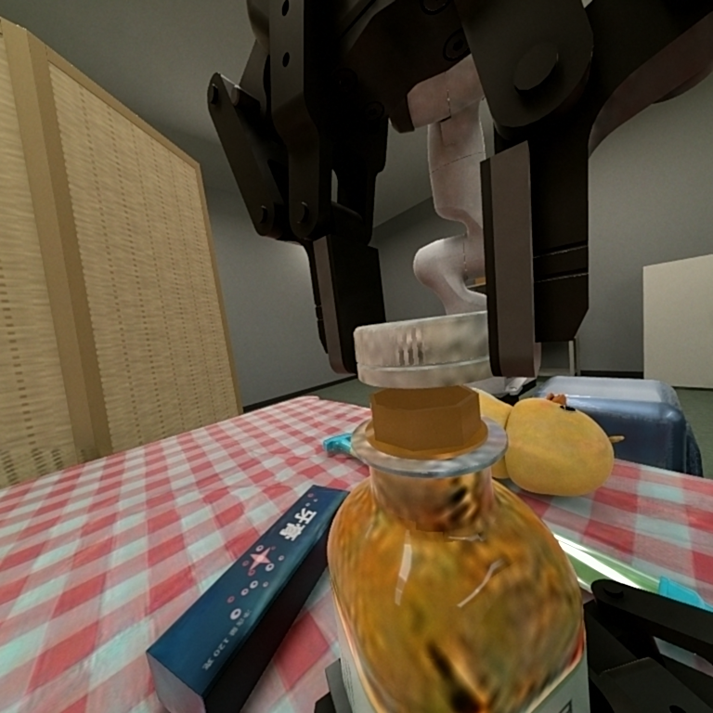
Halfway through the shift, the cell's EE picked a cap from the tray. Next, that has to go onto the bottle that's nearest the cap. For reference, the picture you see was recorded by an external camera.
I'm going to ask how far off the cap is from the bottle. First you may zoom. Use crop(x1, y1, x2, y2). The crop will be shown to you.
crop(300, 240, 580, 520)
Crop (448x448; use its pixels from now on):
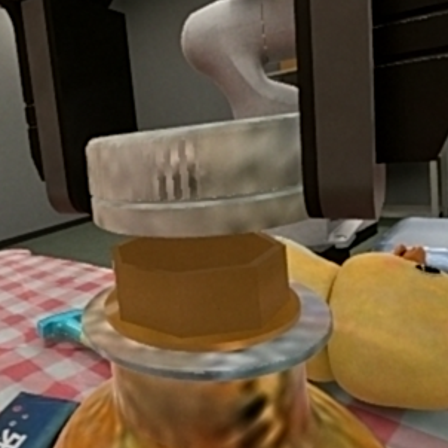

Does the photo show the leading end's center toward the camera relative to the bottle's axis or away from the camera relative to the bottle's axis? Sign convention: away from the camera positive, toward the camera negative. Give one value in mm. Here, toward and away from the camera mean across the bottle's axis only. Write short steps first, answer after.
Leading end at [202, 208], bottle at [190, 245]
Gap along the axis ≈ 7.2 mm
Pushed straight on, it lands at [206, 251]
Its miss has a component of 7.3 px toward the camera
Scale that way ≈ 1.64 px/mm
Offset = 7.3 / 1.64 = 4.5 mm
Final answer: -4.5
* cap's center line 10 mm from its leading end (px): [197, 147]
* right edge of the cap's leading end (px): [323, 199]
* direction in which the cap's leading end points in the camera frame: [0.12, 0.99, 0.11]
